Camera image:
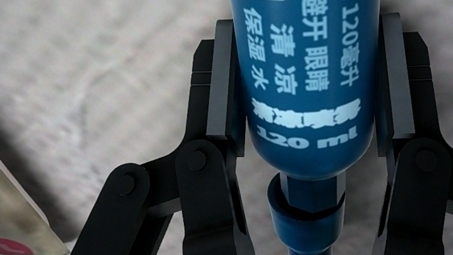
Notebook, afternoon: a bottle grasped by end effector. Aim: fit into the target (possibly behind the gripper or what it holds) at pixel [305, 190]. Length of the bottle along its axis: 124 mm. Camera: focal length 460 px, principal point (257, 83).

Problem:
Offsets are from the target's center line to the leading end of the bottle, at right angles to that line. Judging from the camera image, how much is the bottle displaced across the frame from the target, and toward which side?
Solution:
2.6 mm toward the right

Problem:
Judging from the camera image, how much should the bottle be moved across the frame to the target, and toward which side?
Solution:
2.6 mm toward the left

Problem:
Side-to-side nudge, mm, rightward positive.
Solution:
-2.6 mm

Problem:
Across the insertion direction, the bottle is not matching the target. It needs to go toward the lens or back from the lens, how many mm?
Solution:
Back from the lens, 2.2 mm.

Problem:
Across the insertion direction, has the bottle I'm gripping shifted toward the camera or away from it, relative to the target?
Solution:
It has shifted toward the camera.
